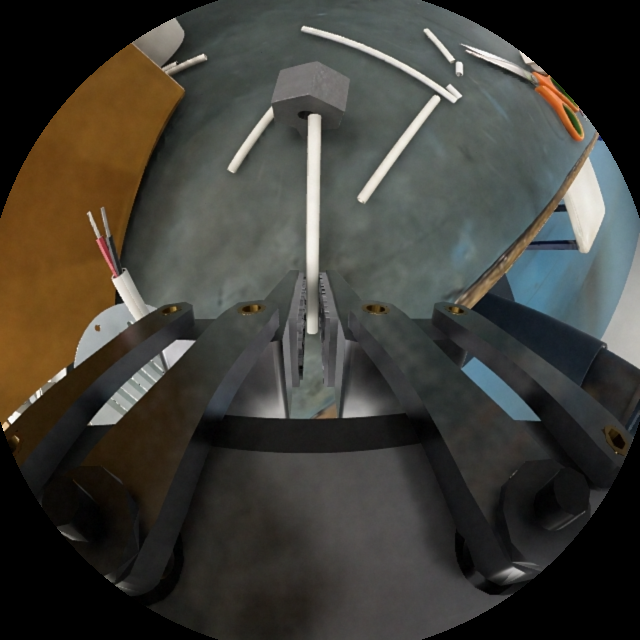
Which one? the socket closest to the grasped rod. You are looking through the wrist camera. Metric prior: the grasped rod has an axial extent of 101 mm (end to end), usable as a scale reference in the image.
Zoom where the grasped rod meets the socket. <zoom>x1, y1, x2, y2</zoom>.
<zoom>250, 80, 350, 180</zoom>
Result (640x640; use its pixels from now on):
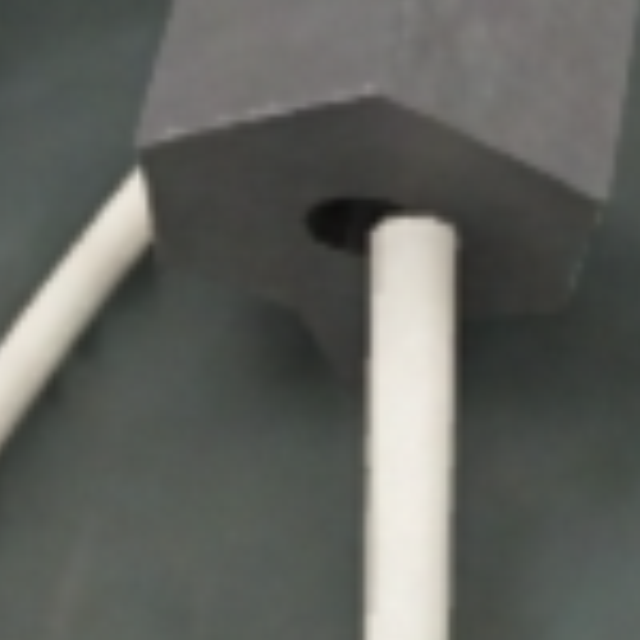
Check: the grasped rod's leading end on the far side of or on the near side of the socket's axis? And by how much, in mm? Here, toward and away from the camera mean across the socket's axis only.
3.4 mm to the near side
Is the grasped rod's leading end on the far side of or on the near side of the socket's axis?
near side
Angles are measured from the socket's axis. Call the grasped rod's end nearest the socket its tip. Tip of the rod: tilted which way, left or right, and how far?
8° to the left
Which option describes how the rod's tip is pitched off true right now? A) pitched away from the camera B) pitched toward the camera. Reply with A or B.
B
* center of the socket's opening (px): (364, 227)
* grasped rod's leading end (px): (414, 233)
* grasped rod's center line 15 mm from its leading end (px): (410, 425)
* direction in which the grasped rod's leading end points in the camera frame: [0.02, -0.90, -0.43]
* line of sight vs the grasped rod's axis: 65 degrees
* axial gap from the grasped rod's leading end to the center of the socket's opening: 2.0 mm
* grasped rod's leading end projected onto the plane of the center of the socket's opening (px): (418, 211)
